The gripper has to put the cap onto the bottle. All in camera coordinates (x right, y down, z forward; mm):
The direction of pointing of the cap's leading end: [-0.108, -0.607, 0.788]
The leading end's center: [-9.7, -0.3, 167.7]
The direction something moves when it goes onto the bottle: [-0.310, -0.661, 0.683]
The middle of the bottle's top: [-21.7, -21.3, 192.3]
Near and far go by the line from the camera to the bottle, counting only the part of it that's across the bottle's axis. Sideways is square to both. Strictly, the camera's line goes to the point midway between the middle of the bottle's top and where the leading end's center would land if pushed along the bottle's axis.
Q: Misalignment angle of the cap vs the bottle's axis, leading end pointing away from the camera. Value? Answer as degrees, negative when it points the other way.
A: 9
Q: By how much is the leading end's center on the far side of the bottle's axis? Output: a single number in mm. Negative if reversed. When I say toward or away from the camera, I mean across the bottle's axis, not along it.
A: -1.6
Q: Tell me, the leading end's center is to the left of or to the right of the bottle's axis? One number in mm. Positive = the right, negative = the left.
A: 1.8
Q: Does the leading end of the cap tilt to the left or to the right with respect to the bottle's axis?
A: Right
